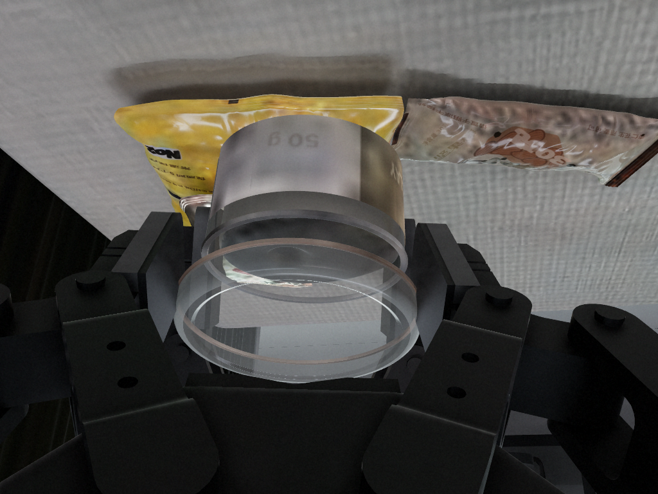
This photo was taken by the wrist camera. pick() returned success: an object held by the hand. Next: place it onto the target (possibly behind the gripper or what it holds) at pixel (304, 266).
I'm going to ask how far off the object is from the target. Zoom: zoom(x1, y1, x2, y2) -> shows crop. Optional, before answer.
zoom(110, 50, 510, 450)
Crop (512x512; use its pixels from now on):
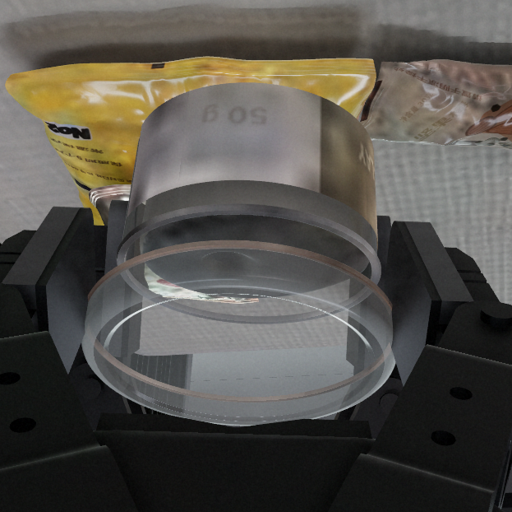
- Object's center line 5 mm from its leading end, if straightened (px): (240, 354)
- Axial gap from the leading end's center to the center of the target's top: 17.0 mm
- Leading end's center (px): (241, 330)
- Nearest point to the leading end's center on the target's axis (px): (246, 349)
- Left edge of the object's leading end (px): (84, 323)
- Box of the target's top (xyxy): [116, 211, 381, 326]
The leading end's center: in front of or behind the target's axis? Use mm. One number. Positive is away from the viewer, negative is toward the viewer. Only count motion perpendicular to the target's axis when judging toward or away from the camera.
-10.6
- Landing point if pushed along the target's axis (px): (245, 256)
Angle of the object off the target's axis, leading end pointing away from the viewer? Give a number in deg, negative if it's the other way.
8
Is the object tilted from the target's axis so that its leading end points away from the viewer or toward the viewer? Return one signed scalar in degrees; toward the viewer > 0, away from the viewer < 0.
-8
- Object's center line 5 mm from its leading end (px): (240, 352)
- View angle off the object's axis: 60°
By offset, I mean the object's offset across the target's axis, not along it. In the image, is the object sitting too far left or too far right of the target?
Left
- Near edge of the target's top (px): (252, 211)
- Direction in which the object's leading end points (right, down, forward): [0.02, -0.82, 0.58]
